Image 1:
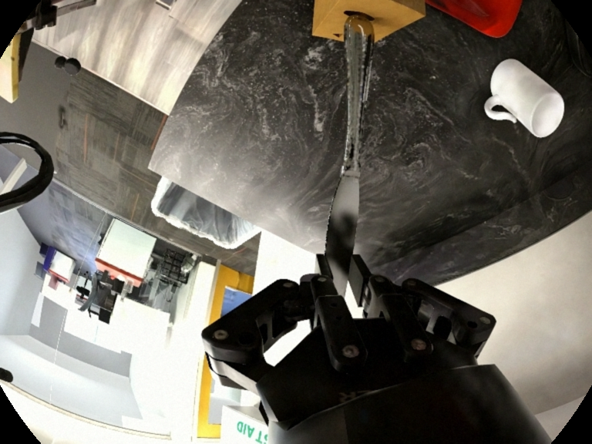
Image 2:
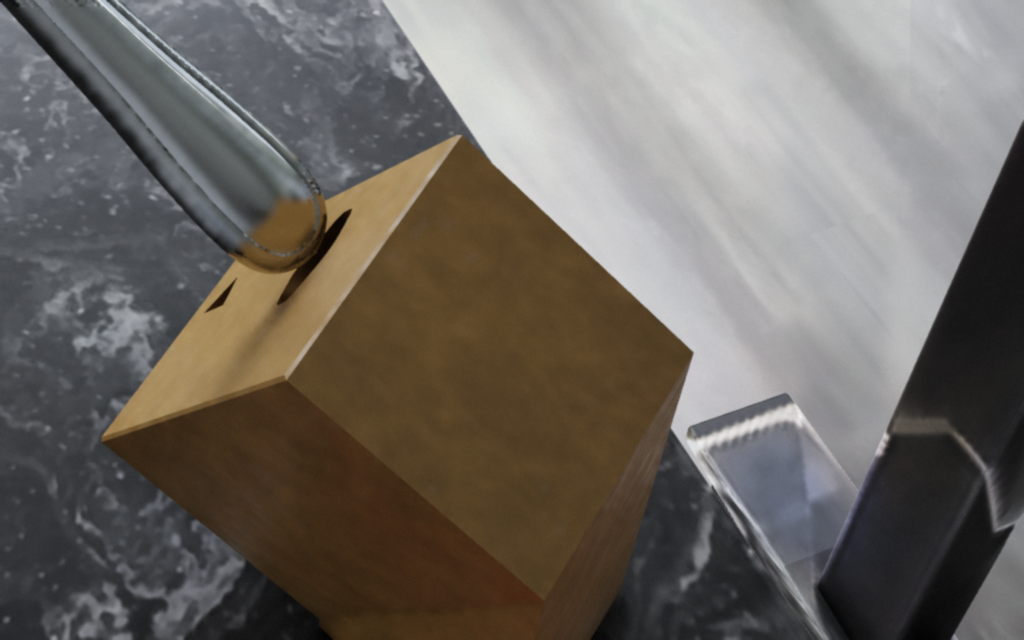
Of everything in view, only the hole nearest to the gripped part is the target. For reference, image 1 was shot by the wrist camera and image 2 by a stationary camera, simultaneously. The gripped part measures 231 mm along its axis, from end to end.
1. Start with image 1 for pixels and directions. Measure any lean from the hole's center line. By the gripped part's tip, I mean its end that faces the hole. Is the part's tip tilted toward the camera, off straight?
No.
